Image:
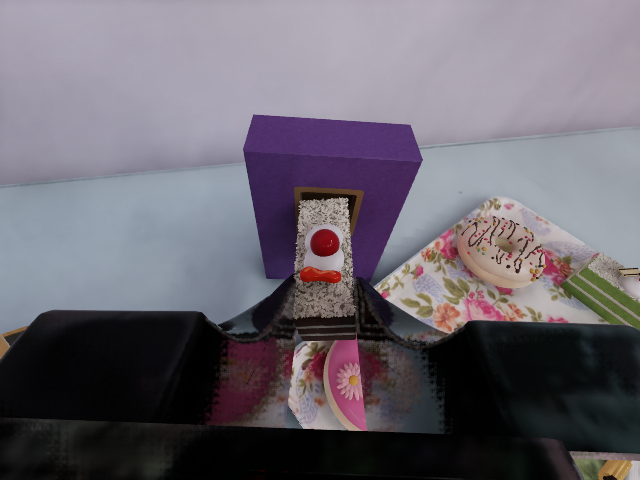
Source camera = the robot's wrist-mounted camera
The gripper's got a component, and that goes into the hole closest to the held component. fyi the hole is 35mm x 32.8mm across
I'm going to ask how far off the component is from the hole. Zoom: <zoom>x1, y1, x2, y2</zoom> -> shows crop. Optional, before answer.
<zoom>210, 130, 420, 340</zoom>
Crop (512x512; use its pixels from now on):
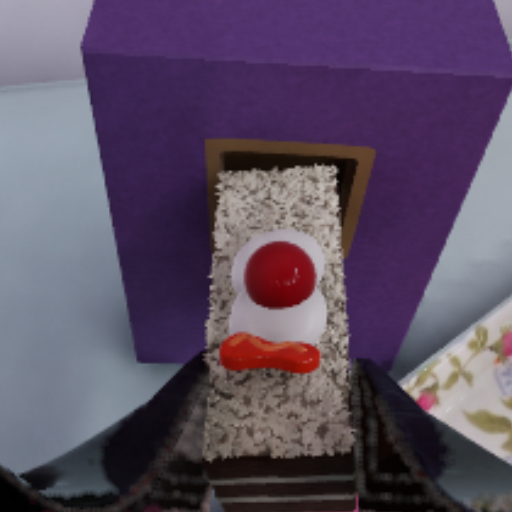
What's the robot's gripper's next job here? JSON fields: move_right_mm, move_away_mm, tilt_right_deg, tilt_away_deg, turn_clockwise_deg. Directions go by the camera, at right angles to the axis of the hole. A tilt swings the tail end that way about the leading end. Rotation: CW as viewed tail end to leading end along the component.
{"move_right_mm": 0.5, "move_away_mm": -0.1, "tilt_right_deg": 0, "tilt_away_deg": 1, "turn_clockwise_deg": 10}
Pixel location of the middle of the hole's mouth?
(283, 204)
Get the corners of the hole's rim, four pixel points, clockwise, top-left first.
(220, 150), (359, 157), (337, 250), (219, 244)
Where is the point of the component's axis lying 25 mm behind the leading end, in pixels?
(282, 286)
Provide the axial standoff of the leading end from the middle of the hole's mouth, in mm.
1.4
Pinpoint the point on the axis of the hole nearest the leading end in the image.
(284, 208)
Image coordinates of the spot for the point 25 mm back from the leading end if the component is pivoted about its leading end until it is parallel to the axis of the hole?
(282, 288)
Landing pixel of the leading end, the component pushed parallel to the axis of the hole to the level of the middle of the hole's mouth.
(281, 204)
